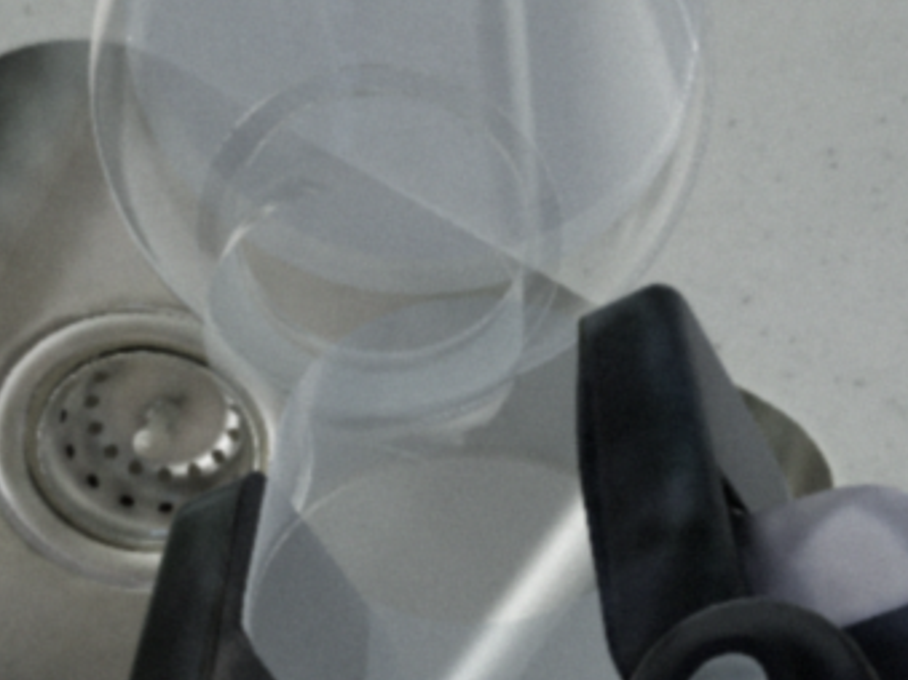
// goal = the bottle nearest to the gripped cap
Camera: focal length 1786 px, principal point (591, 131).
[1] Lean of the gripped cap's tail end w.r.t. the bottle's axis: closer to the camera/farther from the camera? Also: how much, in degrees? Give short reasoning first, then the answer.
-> Leading end at (475, 468)
10 mm back along its center line: (473, 557)
If it were straight, that would be at (472, 545)
The difference has a component of 12.8 px farther from the camera
At about 12.48 px/mm, that's 12.8 / 12.48 = 1.0 mm
Its tail end leans asin(1.0 / 10) = 6° that way, so its leading end points closer to the camera
Answer: 6 degrees farther

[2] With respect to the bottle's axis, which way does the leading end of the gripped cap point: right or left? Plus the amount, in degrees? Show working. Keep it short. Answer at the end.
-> Leading end at (475, 468)
10 mm back along its center line: (473, 557)
If it were straight, that would be at (472, 545)
The difference has a component of 2.5 px right
At about 14.56 px/mm, that's 2.5 / 14.56 = 0.2 mm
Its tail end leans asin(0.2 / 10) = 1° that way, so its leading end points left
Answer: 1 degree left

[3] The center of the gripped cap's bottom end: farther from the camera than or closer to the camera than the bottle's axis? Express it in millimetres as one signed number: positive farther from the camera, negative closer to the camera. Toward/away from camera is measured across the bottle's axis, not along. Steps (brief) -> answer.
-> Leading end at (475, 468), bottle at (379, 246)
Gap along the axis ≈ 31.9 mm
Pushed straight on, it lands at (482, 283)
Its miss has a component of 27.3 px farther from the camera
Scale that way ≈ 10.11 px/mm
Offset = 27.3 / 10.11 = 2.7 mm
Answer: 2.7

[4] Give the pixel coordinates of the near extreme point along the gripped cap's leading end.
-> (496, 298)

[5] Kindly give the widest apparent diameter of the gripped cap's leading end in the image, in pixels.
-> 402

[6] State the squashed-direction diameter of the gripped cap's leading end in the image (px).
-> 325

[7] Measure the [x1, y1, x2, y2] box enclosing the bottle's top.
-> [193, 71, 563, 408]

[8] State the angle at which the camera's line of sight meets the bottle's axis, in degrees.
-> 24

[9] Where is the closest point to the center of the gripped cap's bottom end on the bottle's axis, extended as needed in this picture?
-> (348, 424)

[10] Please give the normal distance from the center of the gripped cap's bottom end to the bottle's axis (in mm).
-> 9.9
